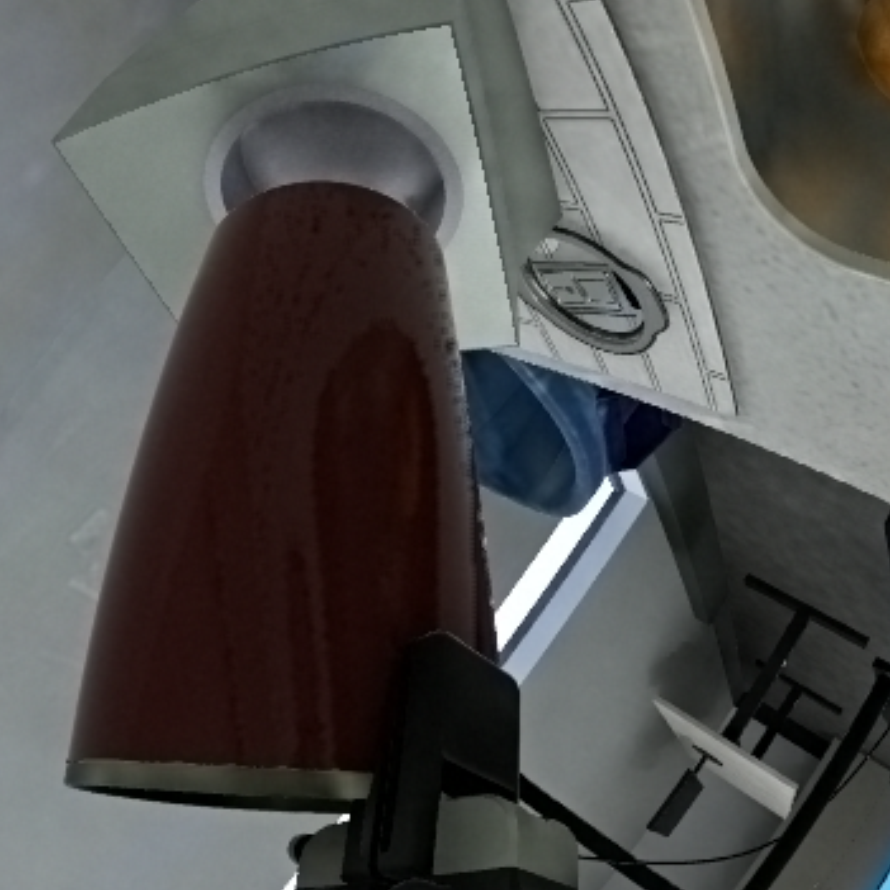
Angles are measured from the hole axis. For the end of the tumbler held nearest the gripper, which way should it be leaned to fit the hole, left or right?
left

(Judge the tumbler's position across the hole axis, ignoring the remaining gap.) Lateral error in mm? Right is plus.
4 mm

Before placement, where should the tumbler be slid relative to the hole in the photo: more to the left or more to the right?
It should be slid more to the left.
